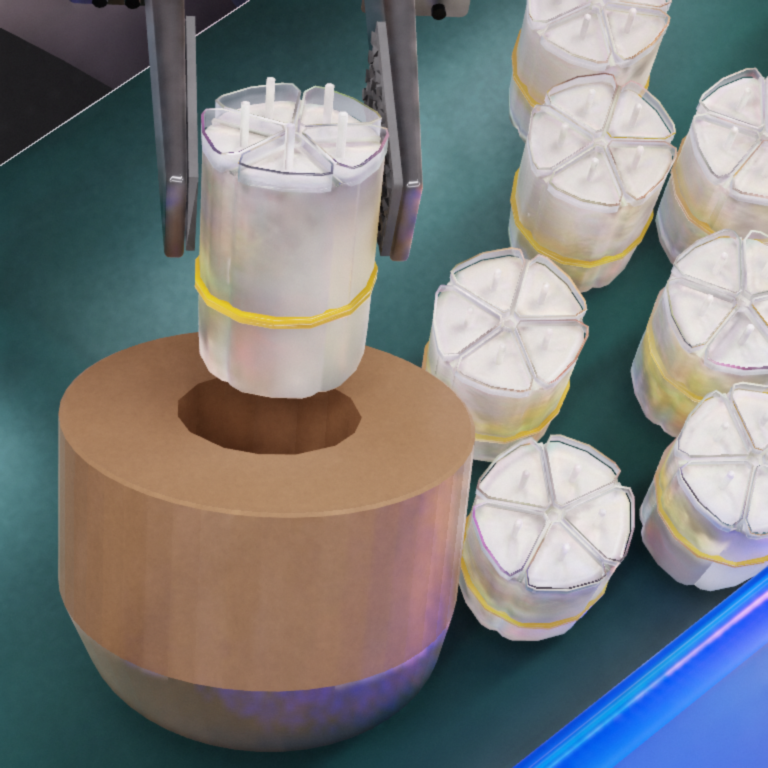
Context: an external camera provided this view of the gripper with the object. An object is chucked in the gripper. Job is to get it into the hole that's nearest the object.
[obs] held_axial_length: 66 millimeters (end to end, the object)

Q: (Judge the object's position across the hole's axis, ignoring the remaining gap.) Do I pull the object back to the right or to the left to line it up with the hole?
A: left

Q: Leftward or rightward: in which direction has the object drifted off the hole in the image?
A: Rightward

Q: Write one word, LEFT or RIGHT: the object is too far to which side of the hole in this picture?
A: RIGHT

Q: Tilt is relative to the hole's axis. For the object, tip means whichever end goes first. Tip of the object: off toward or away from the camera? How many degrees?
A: Away, 11.2°

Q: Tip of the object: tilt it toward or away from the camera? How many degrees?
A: Toward, 11.2°

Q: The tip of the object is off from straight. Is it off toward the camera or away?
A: away
